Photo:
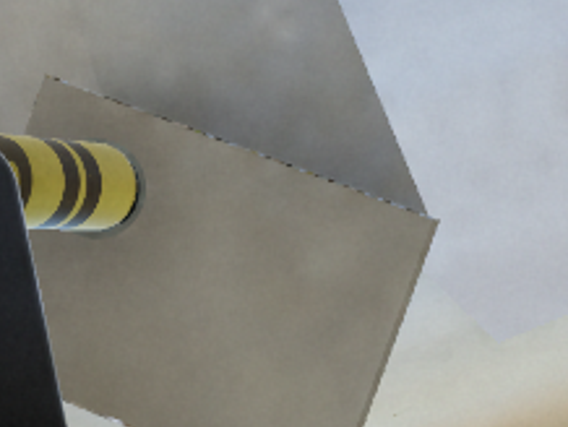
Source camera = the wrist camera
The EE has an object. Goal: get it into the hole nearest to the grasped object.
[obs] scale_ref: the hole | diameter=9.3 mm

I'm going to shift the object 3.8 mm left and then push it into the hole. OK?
No. Swing the object's tail end 21° right, pivoting on its leading end. Then make that move, and slide it straight in.
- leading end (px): (100, 186)
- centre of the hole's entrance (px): (96, 188)
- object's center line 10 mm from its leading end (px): (46, 183)
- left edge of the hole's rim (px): (53, 188)
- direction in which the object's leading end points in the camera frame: [0.55, 0.09, 0.83]
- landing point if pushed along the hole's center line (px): (131, 188)
